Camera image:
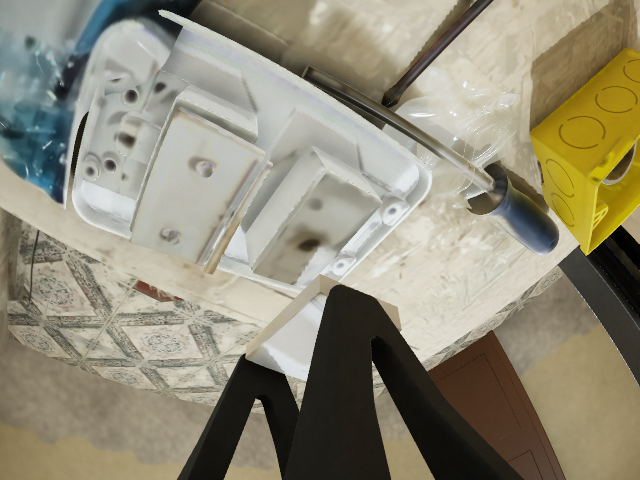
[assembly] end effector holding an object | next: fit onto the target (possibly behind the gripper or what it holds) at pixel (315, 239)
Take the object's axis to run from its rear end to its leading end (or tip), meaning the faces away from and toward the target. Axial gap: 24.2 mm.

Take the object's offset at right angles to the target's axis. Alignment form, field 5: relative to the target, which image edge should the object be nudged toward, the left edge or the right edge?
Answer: Right edge

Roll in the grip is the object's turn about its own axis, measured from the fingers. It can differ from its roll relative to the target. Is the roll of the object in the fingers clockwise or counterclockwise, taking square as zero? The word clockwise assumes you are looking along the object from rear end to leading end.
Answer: Counterclockwise

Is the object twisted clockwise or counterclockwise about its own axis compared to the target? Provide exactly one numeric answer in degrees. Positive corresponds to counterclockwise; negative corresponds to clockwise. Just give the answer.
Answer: 3

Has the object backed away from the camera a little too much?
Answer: Yes

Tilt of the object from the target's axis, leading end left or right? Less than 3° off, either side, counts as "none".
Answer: Right

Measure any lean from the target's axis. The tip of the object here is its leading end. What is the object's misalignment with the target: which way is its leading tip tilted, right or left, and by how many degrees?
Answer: Right, 12 degrees

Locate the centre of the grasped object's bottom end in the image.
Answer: [315, 329]

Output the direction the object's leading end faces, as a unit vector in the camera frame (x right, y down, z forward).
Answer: [0.00, -0.67, 0.74]

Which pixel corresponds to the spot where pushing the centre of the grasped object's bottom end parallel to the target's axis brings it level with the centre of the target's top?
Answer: [301, 272]
